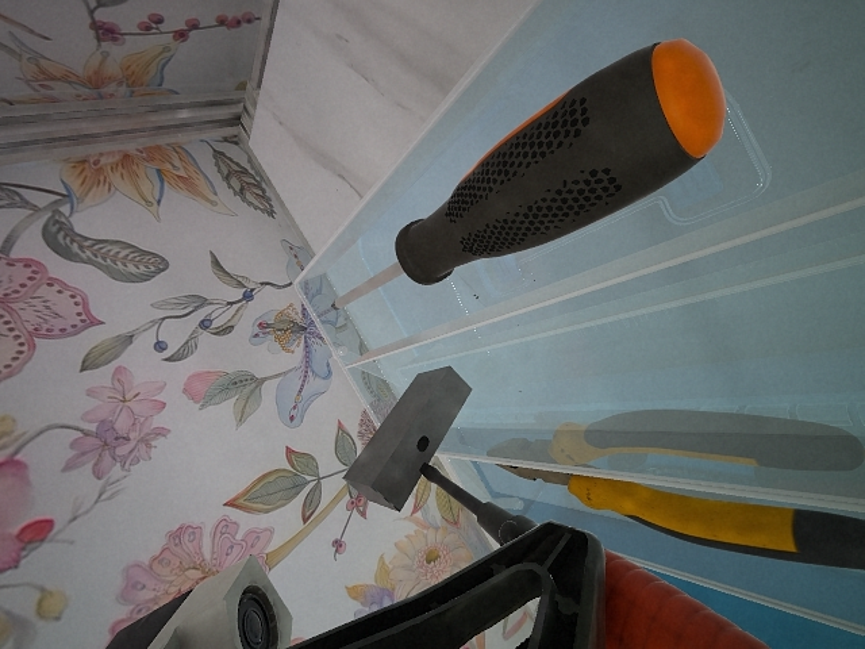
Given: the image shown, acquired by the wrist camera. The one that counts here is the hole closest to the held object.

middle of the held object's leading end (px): (421, 466)
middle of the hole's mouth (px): (423, 443)
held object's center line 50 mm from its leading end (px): (488, 516)
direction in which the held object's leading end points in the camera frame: [-0.43, 0.06, 0.90]
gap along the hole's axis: 2 mm
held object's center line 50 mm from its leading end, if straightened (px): (505, 478)
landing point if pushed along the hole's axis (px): (419, 466)
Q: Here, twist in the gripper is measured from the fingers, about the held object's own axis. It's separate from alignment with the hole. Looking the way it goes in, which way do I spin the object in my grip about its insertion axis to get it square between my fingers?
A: Clockwise
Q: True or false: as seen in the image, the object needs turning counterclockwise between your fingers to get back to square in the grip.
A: False
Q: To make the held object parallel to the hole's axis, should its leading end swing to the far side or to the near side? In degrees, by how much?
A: near side, 6°
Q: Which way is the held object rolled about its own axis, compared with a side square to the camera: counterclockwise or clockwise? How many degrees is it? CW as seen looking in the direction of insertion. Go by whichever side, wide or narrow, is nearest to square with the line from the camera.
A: Can't tell exactly from this view: probably between 0° and 29° counterclockwise. I'd look again from closer, or from another side.
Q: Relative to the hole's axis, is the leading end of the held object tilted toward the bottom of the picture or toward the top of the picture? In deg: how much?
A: up, 12°
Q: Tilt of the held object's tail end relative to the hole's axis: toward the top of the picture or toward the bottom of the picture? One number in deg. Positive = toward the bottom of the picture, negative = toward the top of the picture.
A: 12
